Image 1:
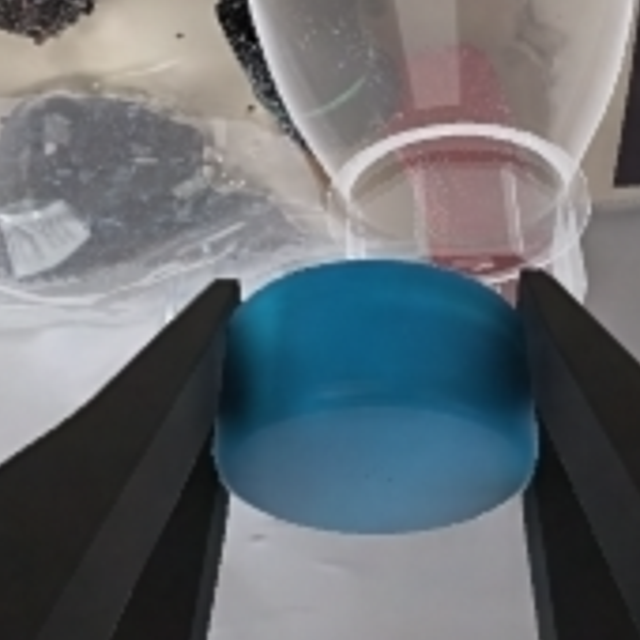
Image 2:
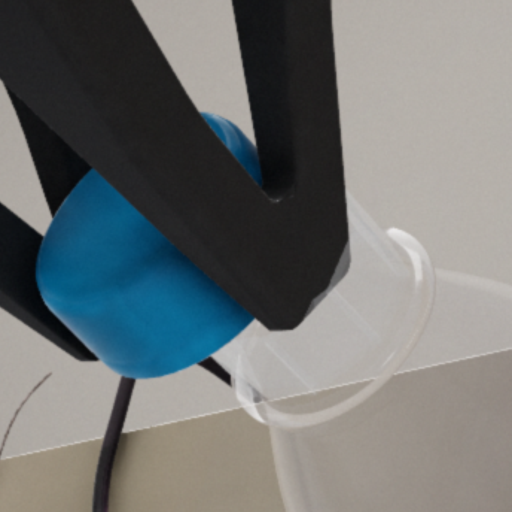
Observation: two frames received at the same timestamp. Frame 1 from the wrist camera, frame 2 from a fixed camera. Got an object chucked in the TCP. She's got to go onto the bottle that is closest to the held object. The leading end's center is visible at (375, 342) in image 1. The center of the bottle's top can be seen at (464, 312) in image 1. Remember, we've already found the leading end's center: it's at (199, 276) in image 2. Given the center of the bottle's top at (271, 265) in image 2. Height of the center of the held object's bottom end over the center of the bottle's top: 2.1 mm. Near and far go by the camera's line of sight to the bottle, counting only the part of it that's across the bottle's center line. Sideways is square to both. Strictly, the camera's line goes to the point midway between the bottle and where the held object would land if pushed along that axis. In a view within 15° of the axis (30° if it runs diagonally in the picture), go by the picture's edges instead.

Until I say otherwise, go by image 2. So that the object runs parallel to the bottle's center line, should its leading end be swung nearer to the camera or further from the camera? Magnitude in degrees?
1.0° further

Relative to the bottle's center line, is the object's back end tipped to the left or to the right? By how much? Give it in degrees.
1.2° right

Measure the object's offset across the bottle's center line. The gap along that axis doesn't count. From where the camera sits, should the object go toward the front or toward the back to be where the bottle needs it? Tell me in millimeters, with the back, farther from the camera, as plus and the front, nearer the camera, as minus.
-6.7 mm

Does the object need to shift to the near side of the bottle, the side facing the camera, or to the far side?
near
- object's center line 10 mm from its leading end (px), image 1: (375, 433)
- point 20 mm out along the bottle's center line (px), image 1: (479, 507)
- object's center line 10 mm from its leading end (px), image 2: (152, 227)
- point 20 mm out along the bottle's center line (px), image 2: (174, 163)
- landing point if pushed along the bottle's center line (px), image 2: (209, 286)
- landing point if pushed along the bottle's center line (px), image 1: (375, 325)
